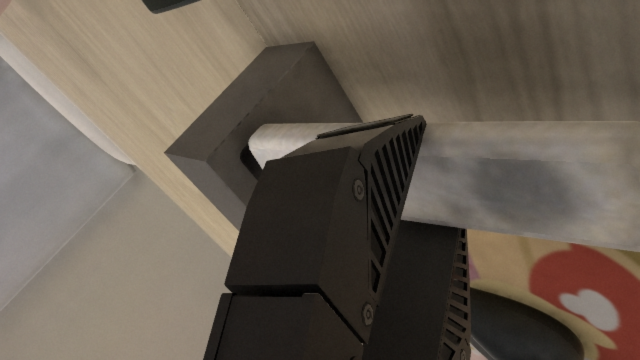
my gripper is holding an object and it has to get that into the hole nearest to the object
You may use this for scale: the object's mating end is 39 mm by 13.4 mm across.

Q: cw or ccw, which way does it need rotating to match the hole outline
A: ccw
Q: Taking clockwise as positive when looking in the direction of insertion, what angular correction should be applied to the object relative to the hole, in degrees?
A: -5°
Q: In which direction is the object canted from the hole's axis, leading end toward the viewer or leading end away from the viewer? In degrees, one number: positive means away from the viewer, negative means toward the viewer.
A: -6
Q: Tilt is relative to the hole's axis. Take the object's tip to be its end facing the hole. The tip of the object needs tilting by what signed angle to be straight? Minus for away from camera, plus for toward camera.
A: -6°
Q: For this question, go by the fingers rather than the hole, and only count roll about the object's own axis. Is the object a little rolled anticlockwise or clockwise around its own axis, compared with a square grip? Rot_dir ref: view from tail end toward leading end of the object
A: Clockwise
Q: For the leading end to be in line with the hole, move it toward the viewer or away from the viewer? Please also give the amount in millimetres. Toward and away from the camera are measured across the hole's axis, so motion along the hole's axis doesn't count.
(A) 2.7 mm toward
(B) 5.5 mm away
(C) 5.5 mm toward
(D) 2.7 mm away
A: B
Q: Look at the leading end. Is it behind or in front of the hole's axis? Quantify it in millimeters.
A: 5.5 mm in front
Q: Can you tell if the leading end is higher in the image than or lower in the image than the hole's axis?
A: Higher
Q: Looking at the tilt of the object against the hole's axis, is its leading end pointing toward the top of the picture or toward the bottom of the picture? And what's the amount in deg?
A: 4° down
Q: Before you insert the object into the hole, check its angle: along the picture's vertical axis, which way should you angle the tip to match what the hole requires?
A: Up
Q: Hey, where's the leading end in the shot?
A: [270, 163]
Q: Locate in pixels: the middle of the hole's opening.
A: [274, 175]
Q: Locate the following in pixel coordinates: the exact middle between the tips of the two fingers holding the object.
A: [408, 170]
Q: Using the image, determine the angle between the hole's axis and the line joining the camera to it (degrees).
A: 37
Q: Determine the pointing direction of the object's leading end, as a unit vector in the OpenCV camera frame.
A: [-0.74, -0.07, 0.66]
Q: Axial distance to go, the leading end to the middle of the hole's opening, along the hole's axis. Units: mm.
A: 2.8 mm
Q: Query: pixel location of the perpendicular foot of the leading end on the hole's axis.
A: [277, 176]
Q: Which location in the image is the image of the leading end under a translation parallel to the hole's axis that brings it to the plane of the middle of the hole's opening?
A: [266, 163]
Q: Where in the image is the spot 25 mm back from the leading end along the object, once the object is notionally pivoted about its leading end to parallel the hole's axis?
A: [305, 170]
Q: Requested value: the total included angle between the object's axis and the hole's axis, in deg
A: 8
